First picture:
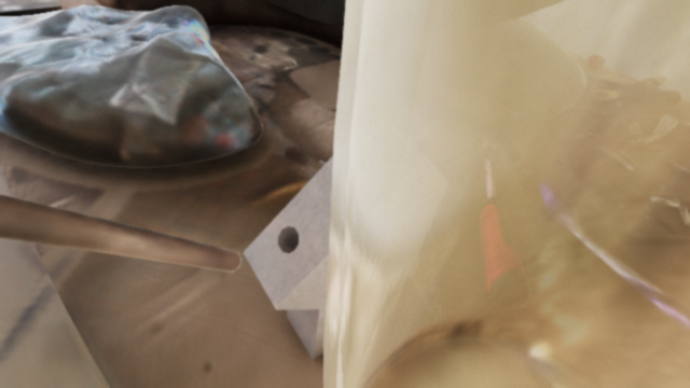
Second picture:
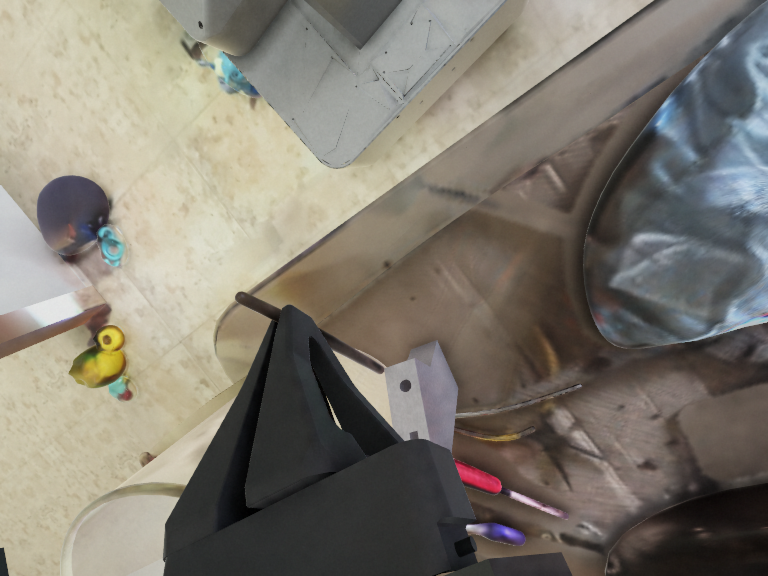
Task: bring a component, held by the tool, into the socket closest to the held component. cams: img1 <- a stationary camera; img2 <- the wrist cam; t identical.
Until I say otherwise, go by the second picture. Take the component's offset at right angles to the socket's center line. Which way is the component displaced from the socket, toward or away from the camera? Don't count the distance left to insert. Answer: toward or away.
away
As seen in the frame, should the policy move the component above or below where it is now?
Below
